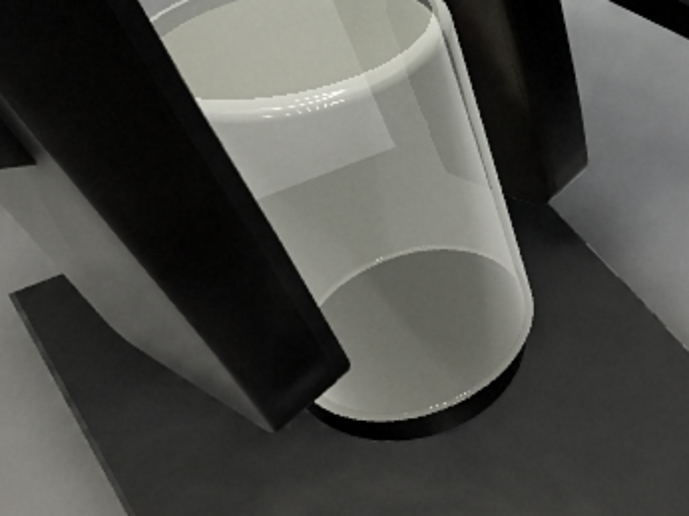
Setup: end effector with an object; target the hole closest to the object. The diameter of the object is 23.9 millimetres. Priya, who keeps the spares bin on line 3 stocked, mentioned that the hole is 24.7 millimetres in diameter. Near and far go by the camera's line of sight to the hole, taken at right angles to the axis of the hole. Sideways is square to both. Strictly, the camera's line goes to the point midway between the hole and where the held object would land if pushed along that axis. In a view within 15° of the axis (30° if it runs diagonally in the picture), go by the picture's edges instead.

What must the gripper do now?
Swing the object's upper end 8 deg right and 11 deg towards the camera, pivoting on its lower end. Move the object 1 mm left and 2 mm away from the camera. Then push it straight in.
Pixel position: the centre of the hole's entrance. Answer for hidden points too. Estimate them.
(411, 335)
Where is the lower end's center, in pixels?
(417, 323)
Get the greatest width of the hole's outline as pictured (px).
245 px
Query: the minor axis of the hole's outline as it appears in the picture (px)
190 px
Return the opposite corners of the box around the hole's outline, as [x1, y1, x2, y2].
[284, 247, 526, 440]
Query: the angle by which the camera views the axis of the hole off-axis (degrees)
31 deg
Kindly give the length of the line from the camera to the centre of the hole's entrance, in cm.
8.4 cm
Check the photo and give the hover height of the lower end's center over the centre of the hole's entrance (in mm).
5 mm
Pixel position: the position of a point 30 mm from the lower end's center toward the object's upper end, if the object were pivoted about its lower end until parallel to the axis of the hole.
(375, 104)
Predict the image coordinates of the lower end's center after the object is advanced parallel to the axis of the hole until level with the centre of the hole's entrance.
(421, 346)
